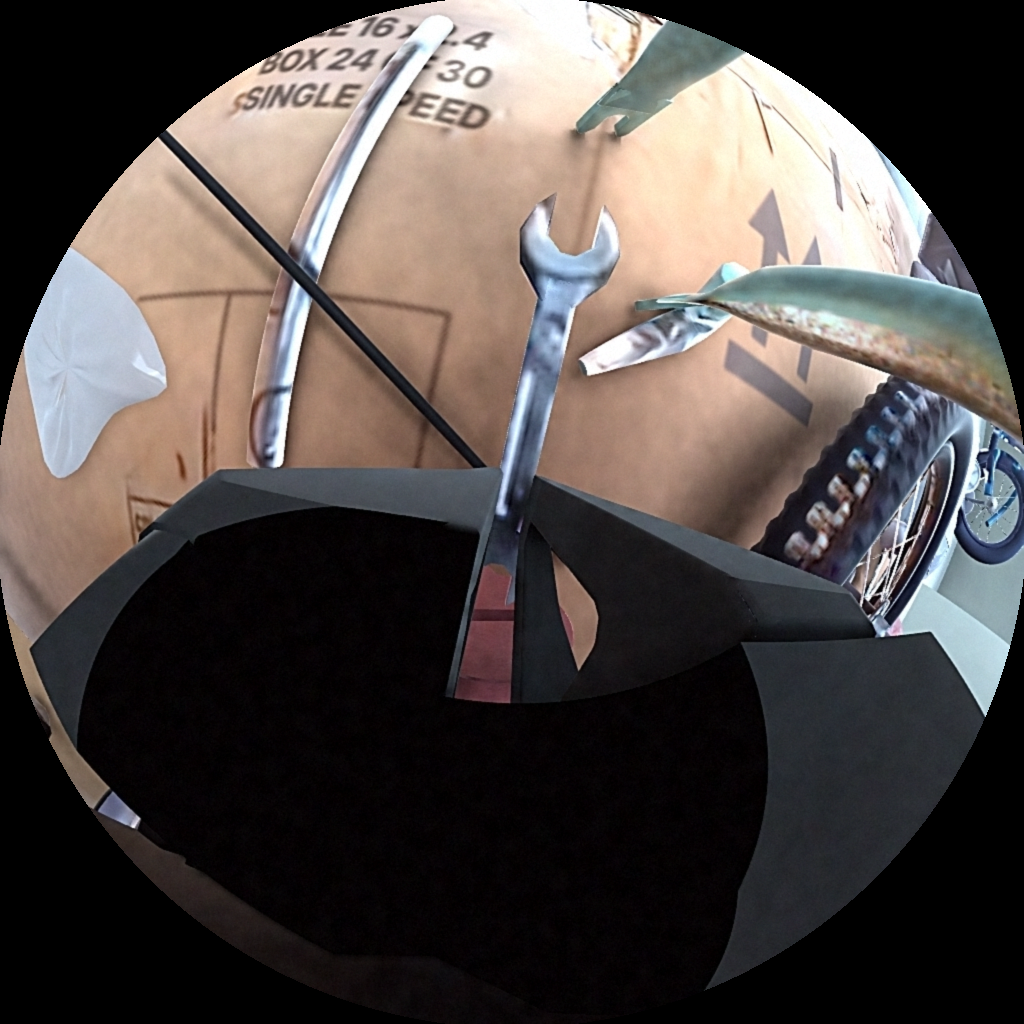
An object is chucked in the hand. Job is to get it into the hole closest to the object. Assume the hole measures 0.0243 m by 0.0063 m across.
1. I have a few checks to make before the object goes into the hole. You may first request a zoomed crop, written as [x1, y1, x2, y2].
[360, 340, 680, 660]
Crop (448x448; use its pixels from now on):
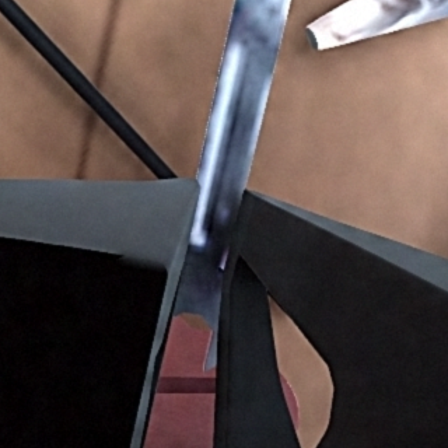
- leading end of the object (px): (179,365)
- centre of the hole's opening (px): (177,385)
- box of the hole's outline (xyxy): [123, 375, 230, 393]
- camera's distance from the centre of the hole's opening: 11.7 cm
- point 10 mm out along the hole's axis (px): (184,349)
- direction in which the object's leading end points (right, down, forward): [-0.21, 0.89, 0.41]
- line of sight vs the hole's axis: 54.2 degrees
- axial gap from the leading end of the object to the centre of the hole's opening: 7.8 mm
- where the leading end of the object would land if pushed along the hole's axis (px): (174,393)
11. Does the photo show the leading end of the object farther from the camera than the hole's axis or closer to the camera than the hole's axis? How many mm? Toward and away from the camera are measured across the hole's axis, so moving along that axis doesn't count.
3.4 mm closer
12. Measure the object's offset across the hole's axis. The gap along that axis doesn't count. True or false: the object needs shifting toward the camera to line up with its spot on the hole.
False
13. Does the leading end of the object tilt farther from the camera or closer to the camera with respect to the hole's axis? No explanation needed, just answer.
farther
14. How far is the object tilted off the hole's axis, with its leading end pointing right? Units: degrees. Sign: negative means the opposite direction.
-1.3
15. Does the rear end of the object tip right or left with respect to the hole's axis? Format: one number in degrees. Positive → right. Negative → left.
1.3
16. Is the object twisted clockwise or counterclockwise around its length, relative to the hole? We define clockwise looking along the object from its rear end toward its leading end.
clockwise
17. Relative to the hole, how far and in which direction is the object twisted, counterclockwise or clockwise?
It's twisted 12.8° clockwise.
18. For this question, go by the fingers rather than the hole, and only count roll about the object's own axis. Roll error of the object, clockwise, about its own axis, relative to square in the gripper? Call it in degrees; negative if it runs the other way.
-0.9
